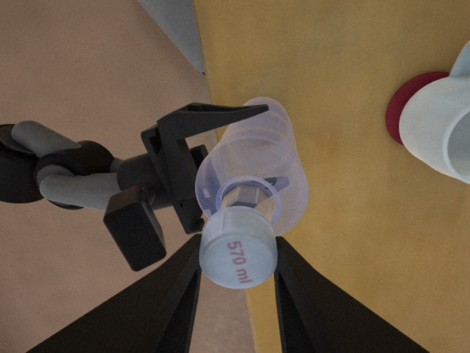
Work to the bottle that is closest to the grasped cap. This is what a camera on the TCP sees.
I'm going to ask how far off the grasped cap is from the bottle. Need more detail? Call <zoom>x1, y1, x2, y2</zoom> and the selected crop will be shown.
<zoom>180, 160, 310, 290</zoom>
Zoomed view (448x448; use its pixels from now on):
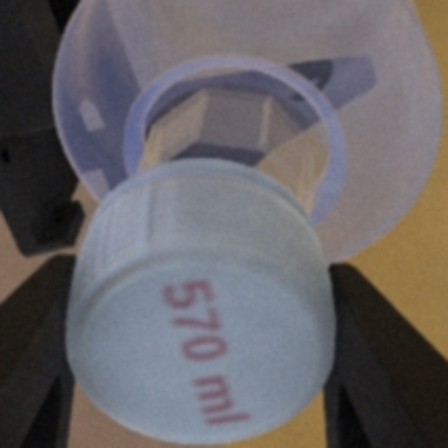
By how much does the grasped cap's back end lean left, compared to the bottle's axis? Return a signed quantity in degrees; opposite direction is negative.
-7
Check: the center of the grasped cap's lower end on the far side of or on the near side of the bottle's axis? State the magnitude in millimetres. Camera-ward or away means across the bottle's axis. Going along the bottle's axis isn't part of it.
0.3 mm to the far side
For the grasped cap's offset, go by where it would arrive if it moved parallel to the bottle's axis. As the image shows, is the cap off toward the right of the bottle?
No
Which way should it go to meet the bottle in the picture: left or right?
Right
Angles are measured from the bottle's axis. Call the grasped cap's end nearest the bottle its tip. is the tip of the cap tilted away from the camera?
no
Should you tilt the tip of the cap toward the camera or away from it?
away
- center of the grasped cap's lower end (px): (201, 253)
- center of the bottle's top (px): (221, 215)
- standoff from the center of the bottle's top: 9.5 mm
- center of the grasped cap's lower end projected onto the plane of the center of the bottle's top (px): (209, 214)
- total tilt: 7°
